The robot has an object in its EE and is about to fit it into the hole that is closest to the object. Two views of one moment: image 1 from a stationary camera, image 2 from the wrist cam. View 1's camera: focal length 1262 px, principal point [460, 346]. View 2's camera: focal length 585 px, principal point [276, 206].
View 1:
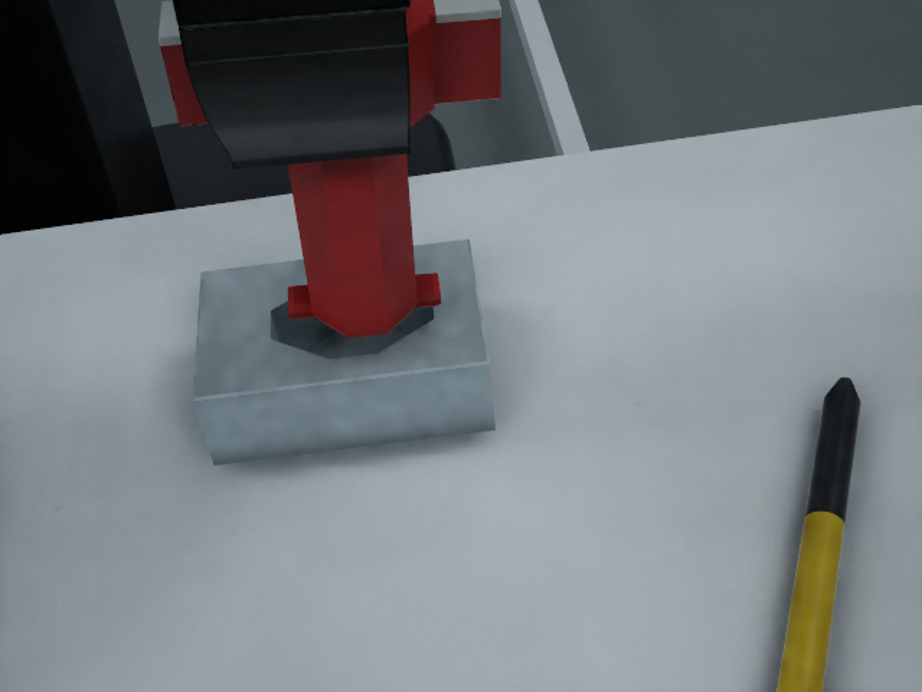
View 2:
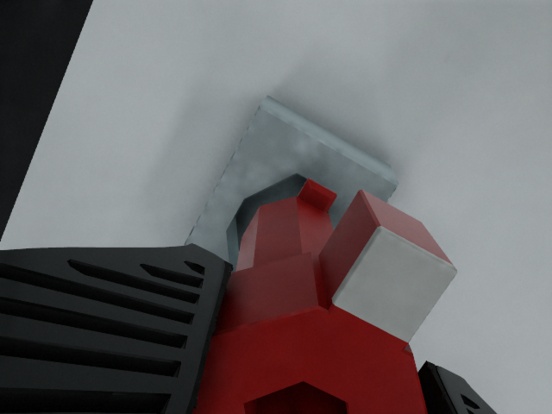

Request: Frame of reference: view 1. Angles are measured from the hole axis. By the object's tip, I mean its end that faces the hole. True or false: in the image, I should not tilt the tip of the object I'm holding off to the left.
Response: True
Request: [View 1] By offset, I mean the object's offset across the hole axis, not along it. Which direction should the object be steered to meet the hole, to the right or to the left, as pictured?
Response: It should be steered to the left.
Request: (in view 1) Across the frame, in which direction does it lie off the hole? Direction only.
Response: right
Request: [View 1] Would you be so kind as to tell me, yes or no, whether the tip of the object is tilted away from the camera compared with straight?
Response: Yes
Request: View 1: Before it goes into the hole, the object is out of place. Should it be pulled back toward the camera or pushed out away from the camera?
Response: Pushed out
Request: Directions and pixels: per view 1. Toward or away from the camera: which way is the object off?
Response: Toward the camera
